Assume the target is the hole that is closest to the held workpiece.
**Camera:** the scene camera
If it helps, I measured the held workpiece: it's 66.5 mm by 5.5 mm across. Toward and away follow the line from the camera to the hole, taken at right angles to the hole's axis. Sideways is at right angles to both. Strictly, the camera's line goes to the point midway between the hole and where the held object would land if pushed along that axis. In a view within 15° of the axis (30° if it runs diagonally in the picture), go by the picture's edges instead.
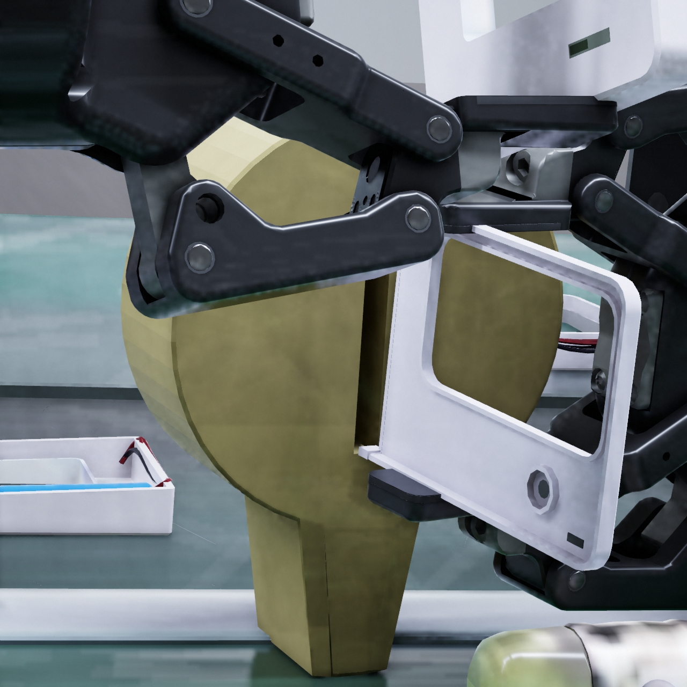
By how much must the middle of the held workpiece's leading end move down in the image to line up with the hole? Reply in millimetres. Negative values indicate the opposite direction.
0.0

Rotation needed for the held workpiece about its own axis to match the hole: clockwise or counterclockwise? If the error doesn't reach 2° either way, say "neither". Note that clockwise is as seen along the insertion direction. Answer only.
neither

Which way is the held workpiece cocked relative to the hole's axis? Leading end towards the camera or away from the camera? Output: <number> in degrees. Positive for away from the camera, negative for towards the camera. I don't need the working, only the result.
-7.2

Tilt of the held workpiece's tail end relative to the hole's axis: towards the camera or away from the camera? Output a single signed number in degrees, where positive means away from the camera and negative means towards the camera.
7.2
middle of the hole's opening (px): (374, 322)
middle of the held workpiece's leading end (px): (380, 325)
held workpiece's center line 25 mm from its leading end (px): (435, 350)
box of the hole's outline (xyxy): [353, 187, 395, 453]
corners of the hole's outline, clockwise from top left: (371, 188), (395, 187), (377, 452), (353, 453)
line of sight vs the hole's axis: 27.9°
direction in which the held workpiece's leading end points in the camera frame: [-0.52, -0.24, 0.82]
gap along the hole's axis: 3.1 mm
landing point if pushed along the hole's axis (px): (374, 322)
